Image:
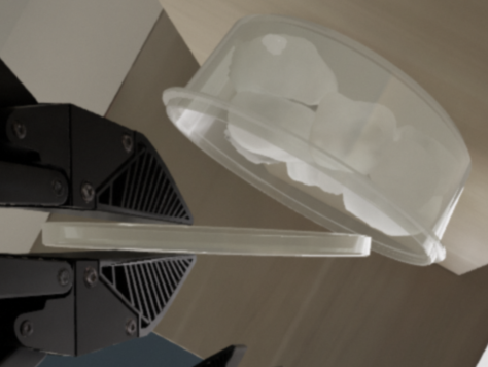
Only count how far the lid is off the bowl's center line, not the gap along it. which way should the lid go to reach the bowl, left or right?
right
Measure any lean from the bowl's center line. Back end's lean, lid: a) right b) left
a
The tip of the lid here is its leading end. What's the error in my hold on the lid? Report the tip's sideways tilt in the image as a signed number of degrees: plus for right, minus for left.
-27°
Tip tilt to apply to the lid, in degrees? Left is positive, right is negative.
-27°
